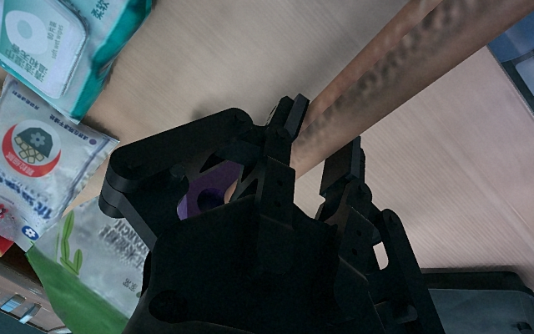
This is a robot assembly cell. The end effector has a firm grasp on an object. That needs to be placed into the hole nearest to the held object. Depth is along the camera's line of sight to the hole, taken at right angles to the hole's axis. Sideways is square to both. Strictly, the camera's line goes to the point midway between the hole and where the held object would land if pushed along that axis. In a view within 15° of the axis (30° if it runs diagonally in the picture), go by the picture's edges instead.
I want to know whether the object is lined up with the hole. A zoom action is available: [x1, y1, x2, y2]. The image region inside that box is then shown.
[160, 120, 300, 260]
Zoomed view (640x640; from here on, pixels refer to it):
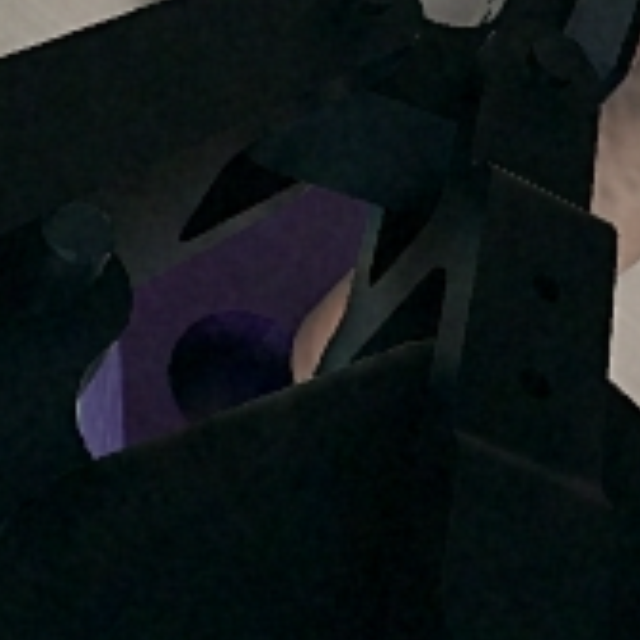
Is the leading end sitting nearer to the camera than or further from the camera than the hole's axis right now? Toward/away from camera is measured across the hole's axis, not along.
further
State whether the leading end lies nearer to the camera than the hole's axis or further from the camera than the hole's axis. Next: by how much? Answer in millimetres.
12.3 mm further
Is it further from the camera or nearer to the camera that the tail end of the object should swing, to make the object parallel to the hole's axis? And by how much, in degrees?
9.3° further
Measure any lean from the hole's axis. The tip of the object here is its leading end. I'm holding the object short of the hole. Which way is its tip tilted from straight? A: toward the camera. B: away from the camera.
B
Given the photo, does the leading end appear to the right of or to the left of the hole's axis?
right
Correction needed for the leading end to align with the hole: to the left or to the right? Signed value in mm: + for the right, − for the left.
-15.6
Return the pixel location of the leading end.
(360, 368)
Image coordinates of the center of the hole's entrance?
(247, 380)
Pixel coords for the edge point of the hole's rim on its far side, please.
(288, 329)
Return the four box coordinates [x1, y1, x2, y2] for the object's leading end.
[289, 298, 428, 441]
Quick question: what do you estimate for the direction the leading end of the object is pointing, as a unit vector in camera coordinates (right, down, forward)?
[-0.43, 0.39, 0.81]
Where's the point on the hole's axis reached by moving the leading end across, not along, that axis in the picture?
(261, 360)
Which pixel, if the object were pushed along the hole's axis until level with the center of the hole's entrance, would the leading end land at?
(345, 387)
